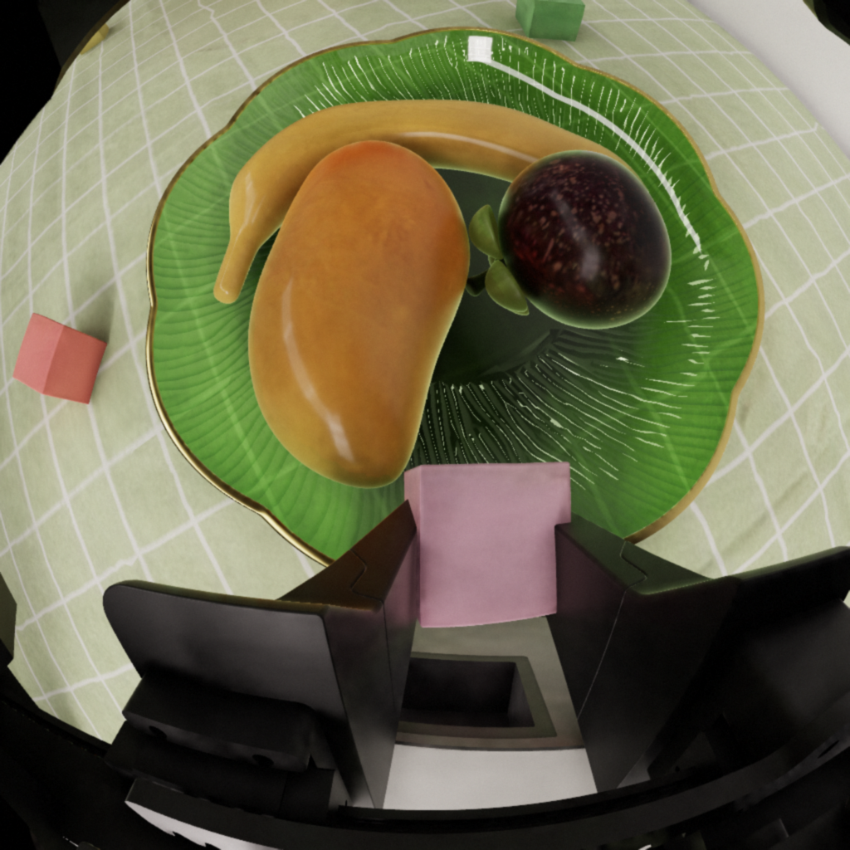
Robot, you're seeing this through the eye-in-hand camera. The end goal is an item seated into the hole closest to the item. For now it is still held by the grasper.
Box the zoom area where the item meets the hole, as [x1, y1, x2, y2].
[280, 320, 740, 780]
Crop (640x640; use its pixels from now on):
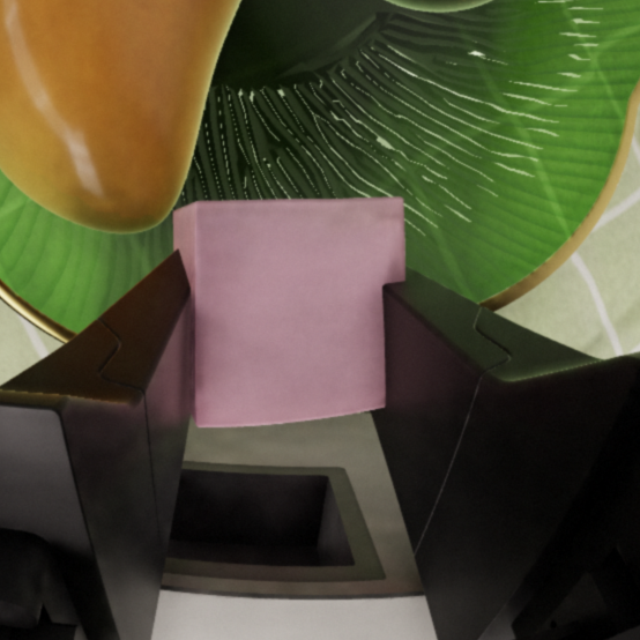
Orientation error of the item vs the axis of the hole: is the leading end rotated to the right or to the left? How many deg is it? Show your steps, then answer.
Leading end at (277,393)
30 mm back along its center line: (275,227)
If it were straight, that would be at (291,227)
The difference has a component of 16.7 px to the left
At about 5.72 px/mm, that's 16.7 / 5.72 = 2.9 mm
Its rear end leans asin(2.9 / 30) = 6° that way, so its leading end points to the right
=> Right, 6°
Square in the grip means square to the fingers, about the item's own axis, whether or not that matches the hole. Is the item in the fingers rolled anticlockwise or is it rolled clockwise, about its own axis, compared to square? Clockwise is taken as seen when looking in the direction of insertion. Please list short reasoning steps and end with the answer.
Across its leading end, its midline runs from (184,399) to (363,384)
Square in the fingers, that would run from (183,395) to (367,387)
So it's rolled about 8° anticlockwise
=> Anticlockwise
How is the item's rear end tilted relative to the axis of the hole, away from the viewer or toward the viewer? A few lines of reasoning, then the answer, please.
If it were straight, the item would be seen about 72° from end-on
It's seen about 74° from end-on
Its rear end leans 74 - 72 = 2° away from the viewer, so its leading end points toward the viewer
=> Away
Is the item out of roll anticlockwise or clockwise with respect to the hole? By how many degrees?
Anticlockwise, 11°
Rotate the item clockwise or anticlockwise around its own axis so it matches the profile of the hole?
Clockwise
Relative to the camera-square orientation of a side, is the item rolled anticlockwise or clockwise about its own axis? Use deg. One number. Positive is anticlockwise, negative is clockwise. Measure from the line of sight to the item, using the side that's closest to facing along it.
14
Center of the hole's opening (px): (248,512)
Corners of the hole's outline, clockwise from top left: (166,464), (328,475), (356,566), (137,553)
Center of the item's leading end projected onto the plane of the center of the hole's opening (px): (263,507)
